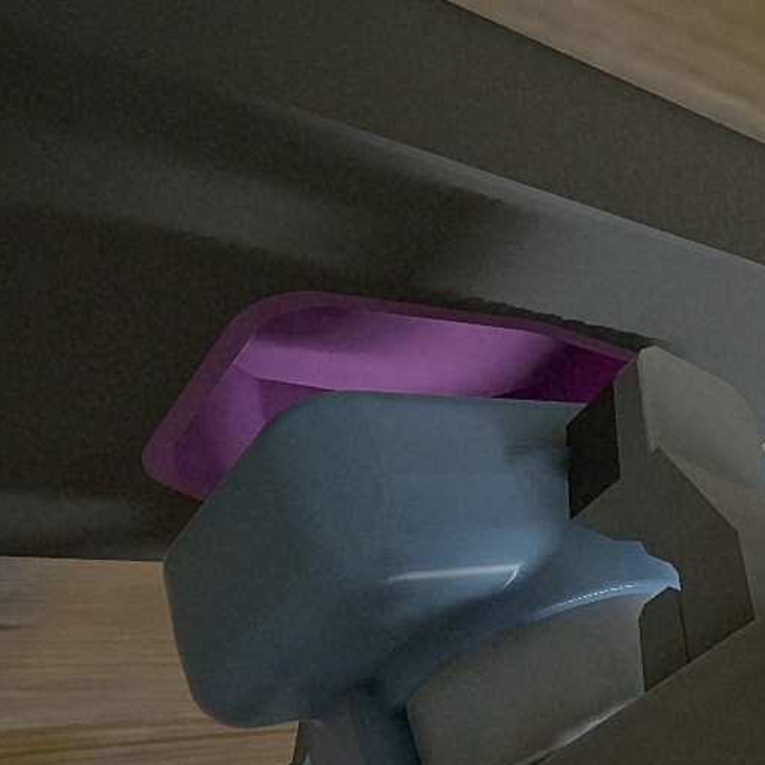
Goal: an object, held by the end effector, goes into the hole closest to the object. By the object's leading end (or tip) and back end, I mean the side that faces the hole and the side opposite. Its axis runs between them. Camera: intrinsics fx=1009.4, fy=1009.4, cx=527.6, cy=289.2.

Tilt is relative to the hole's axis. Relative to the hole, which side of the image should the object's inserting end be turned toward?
Right

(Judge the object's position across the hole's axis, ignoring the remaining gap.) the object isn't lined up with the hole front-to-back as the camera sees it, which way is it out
forward, toward the camera

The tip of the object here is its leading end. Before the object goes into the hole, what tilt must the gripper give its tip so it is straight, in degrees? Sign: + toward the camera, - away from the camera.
-3.9°
